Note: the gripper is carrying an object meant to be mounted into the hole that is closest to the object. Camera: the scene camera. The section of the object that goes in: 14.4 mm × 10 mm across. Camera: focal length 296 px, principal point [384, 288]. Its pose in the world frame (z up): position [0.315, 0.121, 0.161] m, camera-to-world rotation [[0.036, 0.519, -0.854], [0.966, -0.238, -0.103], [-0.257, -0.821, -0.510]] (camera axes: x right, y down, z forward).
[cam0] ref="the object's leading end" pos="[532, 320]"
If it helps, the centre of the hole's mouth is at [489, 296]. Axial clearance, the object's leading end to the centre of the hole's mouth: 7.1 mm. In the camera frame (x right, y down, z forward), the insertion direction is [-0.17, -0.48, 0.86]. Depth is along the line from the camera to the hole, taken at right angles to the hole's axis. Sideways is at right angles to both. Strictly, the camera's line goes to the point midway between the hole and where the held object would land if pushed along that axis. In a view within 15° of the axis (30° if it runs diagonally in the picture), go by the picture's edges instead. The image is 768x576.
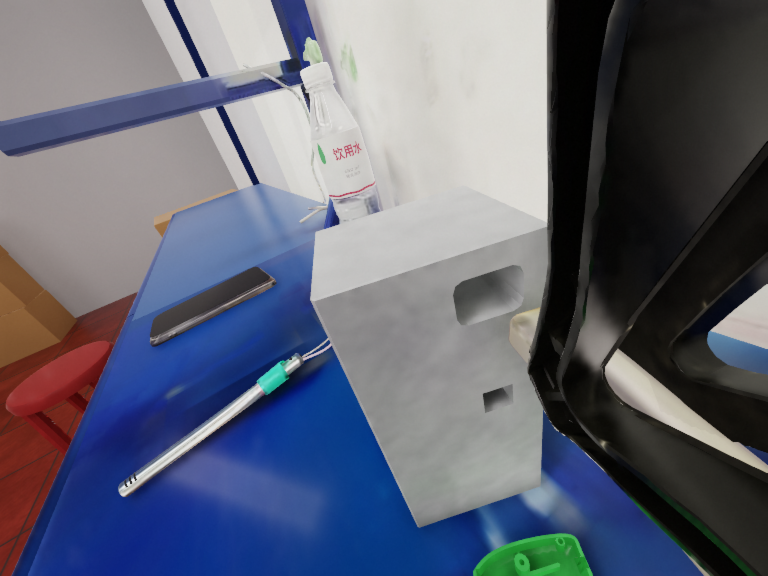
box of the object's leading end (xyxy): [504, 297, 560, 341]
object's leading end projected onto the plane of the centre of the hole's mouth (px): [516, 305]
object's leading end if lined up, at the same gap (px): [503, 311]

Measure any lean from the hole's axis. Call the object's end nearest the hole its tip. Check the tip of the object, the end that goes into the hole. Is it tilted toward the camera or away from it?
Toward the camera

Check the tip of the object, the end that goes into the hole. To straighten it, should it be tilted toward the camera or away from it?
Away from it

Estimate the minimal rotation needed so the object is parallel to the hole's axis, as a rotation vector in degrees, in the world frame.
[1, -5, -2]

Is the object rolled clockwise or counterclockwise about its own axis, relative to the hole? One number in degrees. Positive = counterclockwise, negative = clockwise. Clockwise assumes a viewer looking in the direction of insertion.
-3

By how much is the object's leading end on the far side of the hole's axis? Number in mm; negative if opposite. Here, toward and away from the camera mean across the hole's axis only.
8

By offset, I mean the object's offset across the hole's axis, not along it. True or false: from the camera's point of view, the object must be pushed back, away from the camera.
False

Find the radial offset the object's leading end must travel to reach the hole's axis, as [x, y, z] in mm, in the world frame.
[1.0, -7.0, 5.5]

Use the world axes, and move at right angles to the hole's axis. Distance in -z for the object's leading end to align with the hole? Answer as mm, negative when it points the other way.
-6

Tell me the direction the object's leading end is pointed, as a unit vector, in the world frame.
[-0.98, -0.18, 0.08]

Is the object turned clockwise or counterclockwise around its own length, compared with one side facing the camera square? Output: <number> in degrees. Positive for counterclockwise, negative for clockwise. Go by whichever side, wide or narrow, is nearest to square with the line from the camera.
-35
